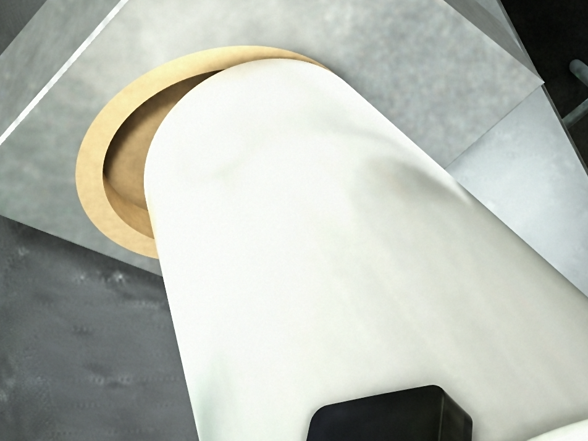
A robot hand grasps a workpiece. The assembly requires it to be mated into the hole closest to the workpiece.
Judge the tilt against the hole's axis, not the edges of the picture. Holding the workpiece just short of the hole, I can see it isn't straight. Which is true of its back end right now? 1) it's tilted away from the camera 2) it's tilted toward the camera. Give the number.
2

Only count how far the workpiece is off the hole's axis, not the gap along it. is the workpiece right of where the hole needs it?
yes

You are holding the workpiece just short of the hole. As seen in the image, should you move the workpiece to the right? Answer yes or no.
No

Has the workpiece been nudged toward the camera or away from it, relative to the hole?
Toward it

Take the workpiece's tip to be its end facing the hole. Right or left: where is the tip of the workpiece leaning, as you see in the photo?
left
